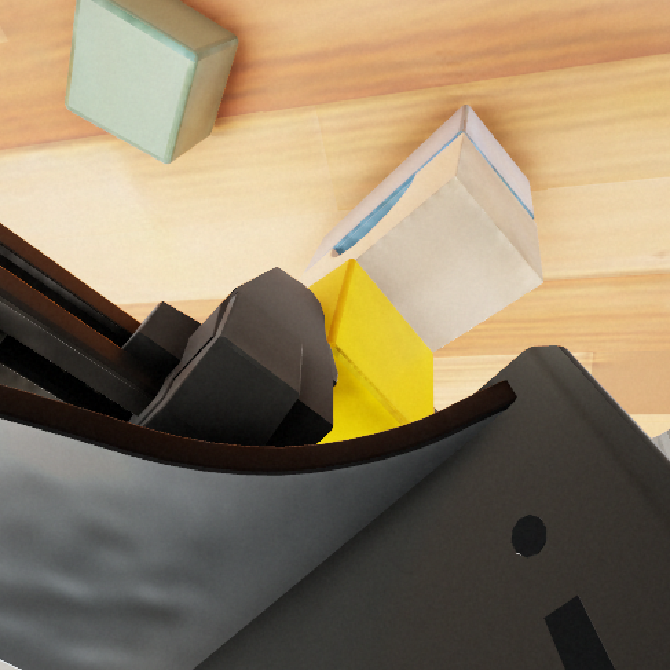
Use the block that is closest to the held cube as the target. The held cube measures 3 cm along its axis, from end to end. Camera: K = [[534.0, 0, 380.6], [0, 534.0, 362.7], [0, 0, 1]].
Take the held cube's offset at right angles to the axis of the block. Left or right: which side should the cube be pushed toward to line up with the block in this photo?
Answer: right
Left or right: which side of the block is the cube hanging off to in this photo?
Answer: left
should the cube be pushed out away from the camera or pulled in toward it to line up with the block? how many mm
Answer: pulled in toward the camera, 2.4 mm
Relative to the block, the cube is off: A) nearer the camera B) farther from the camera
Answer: B
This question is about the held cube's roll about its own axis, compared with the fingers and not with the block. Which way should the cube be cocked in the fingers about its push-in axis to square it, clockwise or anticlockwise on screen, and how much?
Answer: anticlockwise, 8°
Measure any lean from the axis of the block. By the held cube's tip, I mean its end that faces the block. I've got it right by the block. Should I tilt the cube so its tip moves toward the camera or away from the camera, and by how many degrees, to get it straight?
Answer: Tip toward the camera, 3°
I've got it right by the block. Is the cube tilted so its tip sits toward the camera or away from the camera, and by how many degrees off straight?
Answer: Tip away from the camera, 3°
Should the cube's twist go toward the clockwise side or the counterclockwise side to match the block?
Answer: counterclockwise
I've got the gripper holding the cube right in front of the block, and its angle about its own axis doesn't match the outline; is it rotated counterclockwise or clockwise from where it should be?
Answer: It's rotated 7° clockwise from where it should be.
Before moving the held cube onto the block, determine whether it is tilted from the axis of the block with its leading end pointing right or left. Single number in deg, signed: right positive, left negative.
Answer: -5
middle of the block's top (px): (392, 311)
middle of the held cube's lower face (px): (343, 338)
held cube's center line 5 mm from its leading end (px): (340, 352)
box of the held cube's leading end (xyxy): [251, 254, 435, 407]
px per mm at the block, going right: 4.4
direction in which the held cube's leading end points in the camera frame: [0.07, -0.60, 0.80]
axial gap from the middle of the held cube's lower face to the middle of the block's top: 12.1 mm
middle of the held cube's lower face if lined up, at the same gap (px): (384, 342)
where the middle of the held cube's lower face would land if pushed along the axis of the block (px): (355, 308)
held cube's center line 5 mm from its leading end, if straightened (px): (338, 353)
